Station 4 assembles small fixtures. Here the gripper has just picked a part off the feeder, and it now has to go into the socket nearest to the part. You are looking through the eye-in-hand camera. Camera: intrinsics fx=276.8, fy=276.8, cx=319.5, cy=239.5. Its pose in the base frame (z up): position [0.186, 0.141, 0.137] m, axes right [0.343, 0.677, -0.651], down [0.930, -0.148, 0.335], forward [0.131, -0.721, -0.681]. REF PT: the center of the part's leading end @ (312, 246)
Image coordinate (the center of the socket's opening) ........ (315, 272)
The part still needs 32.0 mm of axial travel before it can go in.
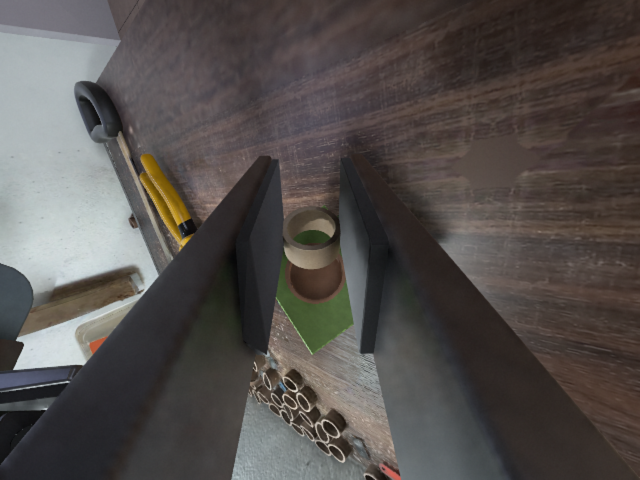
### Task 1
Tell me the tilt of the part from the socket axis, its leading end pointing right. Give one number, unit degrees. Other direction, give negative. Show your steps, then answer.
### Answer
Leading end at (312, 246)
10 mm back along its center line: (311, 228)
If it were straight, that would be at (311, 239)
The difference has a component of 0.0 px right
At about 2.94 px/mm, that's 0.0 / 2.94 = 0.0 mm
Its back end leans asin(0.0 / 10) = 0° that way
So: 0
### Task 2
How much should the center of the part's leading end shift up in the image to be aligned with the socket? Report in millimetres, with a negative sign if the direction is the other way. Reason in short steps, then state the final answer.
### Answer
Leading end at (312, 246), socket at (315, 272)
Gap along the axis ≈ 32.0 mm
Pushed straight in, it lands at (314, 262)
Its miss has a component of 9.8 px up in the image
Scale that way ≈ 2.06 px/mm
Offset = 9.8 / 2.06 = 4.8 mm
So: -4.8
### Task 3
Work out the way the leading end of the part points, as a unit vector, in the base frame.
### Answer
[0.70, -0.64, -0.31]
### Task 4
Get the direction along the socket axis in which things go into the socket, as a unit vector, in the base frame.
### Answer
[0.37, -0.73, -0.58]
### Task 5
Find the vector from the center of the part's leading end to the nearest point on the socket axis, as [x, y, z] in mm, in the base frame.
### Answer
[4.3, 0.6, 2.1]
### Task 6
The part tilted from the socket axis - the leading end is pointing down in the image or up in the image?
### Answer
Down
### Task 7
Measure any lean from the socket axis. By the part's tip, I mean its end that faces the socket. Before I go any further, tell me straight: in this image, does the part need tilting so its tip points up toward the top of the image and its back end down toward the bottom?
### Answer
Yes
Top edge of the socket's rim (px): (315, 245)
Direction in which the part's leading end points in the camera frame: [0.01, 0.64, 0.77]
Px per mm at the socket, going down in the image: 2.1
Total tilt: 25 degrees
